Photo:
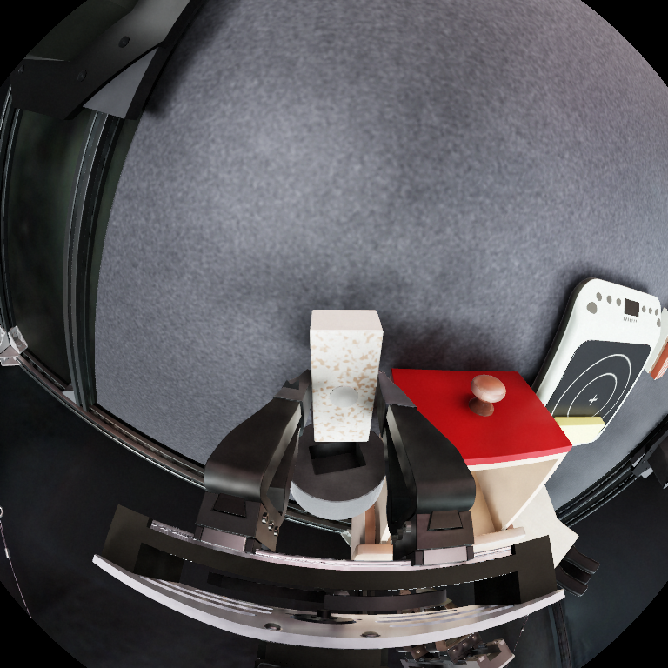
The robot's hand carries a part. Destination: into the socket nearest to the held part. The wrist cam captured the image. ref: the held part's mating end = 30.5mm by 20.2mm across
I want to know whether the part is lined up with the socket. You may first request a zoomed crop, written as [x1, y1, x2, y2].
[220, 290, 440, 510]
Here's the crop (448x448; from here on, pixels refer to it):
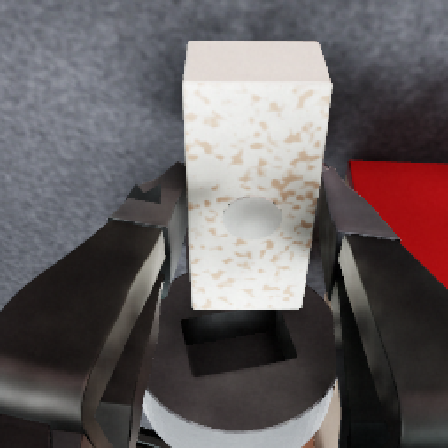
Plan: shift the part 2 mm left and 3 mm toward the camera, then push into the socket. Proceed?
No. Twist the part 12° counterclockwise, as seen from its rear end. Then make that move, and slide it straight in.
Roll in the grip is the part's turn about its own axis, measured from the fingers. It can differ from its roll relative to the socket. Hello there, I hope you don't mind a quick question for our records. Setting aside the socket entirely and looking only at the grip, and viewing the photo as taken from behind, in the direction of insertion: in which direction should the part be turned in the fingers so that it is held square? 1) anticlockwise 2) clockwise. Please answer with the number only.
2
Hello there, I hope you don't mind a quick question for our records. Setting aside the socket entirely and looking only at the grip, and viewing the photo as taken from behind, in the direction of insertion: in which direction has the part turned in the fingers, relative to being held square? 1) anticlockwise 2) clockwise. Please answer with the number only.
1
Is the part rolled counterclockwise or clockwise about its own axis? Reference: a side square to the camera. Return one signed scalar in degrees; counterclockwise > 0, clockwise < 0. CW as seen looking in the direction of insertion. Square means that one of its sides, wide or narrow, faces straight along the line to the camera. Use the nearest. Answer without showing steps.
+4
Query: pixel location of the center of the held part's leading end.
(246, 283)
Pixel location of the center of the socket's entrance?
(237, 339)
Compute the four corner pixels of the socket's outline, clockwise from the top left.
(179, 319), (278, 302), (298, 357), (192, 377)
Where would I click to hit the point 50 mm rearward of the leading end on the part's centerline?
(252, 146)
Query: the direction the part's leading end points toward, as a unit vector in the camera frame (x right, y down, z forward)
[-0.01, 0.86, 0.51]
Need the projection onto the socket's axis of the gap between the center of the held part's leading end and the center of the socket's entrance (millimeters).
25 mm
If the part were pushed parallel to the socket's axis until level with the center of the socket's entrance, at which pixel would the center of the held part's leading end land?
(243, 332)
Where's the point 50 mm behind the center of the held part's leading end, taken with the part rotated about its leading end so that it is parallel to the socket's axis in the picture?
(253, 147)
